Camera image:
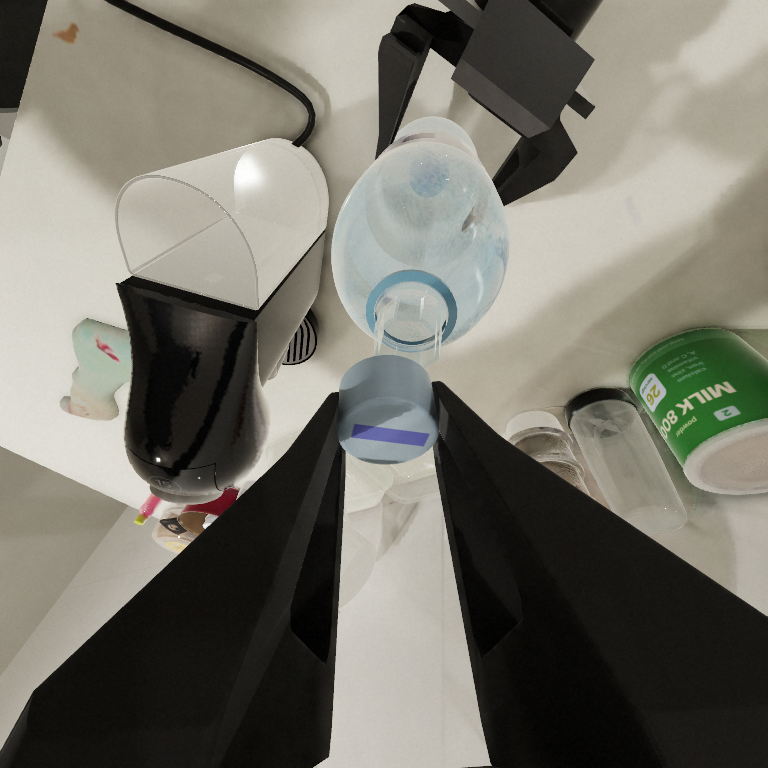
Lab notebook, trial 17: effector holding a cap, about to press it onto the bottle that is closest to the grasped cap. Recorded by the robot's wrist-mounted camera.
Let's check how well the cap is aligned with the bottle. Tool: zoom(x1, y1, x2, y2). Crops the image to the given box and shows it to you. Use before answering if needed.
zoom(290, 250, 510, 470)
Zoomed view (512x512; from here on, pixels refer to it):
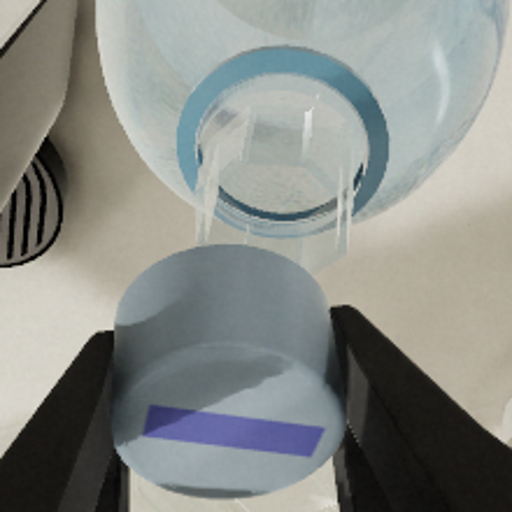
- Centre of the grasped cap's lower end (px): [223, 331]
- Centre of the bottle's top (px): [271, 223]
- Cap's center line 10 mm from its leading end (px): [226, 387]
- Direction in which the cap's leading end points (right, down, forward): [-0.04, -0.66, 0.75]
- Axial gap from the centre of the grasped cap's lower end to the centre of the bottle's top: 13.3 mm
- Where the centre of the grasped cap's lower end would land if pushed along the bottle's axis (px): [234, 268]
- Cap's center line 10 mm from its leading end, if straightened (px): [213, 387]
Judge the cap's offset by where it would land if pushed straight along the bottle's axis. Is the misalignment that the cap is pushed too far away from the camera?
Yes
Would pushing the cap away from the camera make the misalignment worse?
Yes
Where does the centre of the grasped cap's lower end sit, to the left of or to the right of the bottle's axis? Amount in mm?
4.2 mm left
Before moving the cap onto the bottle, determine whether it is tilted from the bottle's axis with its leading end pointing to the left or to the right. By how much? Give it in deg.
9.3 degrees left
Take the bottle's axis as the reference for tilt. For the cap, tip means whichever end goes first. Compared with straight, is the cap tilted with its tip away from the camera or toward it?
It's tilted with its tip away from the camera.
